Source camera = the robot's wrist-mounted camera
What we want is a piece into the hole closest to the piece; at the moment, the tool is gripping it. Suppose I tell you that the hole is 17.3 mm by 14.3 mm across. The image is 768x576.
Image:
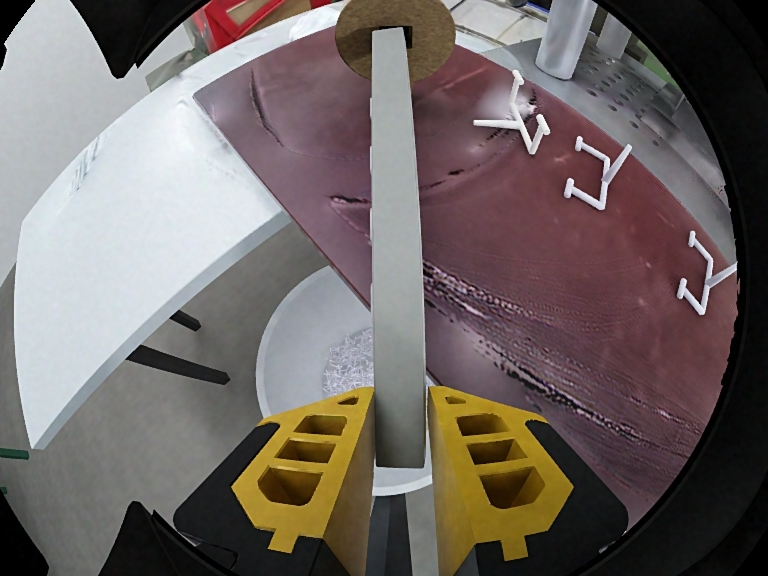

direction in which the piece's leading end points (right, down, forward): [-0.02, -0.99, 0.16]
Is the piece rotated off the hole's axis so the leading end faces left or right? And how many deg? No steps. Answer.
1° right
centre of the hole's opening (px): (395, 37)
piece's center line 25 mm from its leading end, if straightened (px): (390, 56)
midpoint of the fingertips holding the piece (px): (400, 398)
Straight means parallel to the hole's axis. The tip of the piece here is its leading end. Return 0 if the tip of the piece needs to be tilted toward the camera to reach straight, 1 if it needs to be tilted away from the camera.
1
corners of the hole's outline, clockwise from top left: (378, 26), (412, 25), (412, 48), (379, 49)
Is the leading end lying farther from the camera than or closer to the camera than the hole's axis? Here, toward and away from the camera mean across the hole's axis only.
closer
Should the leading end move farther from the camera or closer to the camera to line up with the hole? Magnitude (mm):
4 mm farther
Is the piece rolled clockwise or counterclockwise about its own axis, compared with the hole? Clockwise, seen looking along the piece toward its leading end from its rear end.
counterclockwise
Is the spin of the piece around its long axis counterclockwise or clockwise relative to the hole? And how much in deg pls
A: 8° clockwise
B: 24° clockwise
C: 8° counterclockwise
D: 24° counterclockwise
C
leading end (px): (389, 37)
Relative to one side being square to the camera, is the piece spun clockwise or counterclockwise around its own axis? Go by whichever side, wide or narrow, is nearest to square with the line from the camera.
counterclockwise
